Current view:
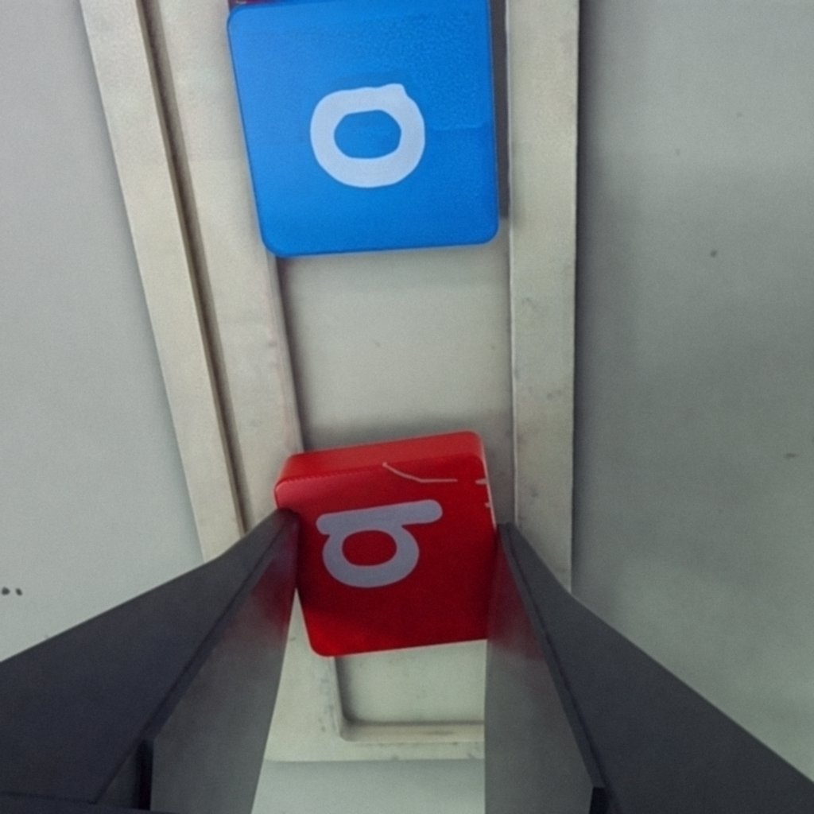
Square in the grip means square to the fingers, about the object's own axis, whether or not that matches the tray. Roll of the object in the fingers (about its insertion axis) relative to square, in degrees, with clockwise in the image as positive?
-15°
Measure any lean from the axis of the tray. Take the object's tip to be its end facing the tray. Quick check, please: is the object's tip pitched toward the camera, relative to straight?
No
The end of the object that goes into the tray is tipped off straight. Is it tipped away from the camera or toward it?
away
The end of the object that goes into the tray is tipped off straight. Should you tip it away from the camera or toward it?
toward
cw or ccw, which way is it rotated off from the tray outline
ccw
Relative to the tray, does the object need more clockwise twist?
Yes.
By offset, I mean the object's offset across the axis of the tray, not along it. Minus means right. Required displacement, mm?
-2.1 mm
